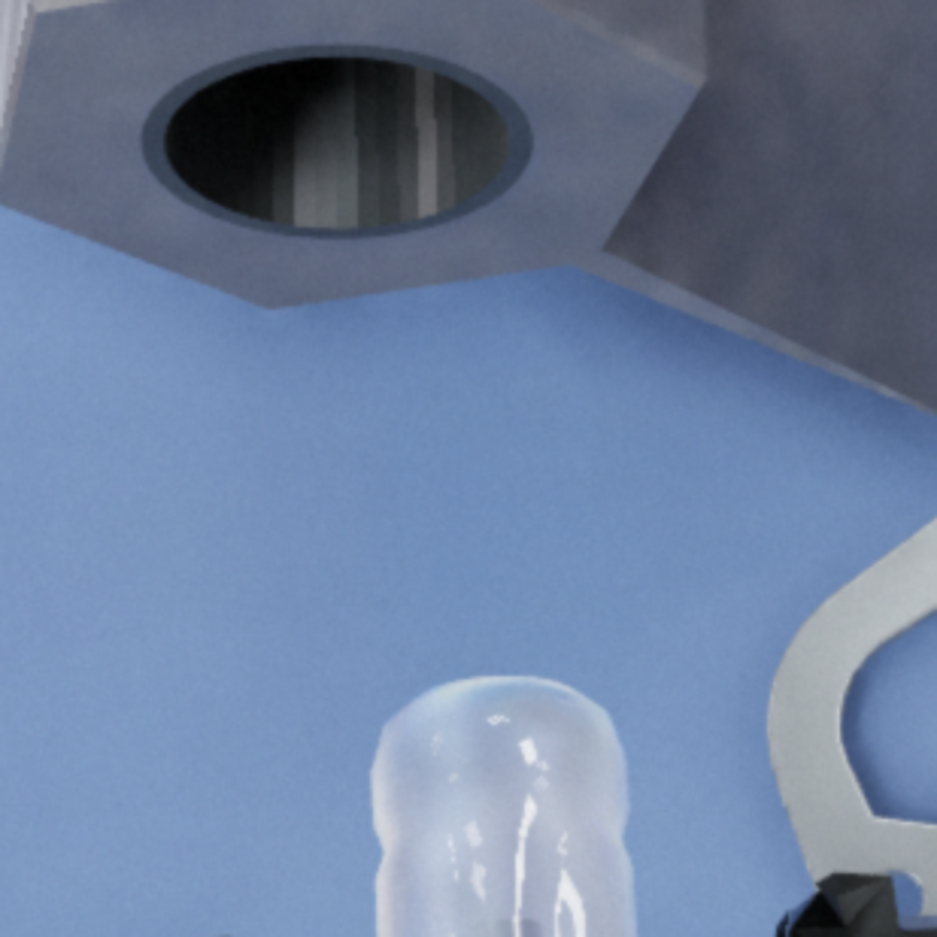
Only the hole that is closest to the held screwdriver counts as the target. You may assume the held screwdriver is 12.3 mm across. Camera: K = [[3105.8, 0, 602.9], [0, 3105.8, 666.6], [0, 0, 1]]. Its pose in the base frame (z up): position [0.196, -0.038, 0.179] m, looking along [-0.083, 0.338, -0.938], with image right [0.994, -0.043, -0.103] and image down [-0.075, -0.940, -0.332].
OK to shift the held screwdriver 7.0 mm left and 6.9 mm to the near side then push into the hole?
Yes. It's already straight, so go ahead.
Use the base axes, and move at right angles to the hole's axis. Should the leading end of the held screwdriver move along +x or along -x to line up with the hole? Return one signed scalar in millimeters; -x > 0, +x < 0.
5.9
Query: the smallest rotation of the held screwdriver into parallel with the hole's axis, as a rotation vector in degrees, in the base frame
[0, 0, -1]
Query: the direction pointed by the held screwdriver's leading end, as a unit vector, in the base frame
[-0.02, 1.00, -0.01]
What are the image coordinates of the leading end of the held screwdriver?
(495, 690)
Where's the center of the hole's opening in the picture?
(338, 147)
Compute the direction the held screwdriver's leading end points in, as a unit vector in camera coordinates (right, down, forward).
[-0.06, -0.94, 0.34]
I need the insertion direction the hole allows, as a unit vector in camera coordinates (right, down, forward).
[-0.04, -0.94, 0.34]
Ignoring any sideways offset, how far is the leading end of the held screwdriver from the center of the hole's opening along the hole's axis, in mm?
26.2 mm
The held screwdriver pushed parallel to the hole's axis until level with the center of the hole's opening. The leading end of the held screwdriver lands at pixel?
(479, 211)
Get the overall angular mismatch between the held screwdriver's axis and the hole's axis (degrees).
1.1°
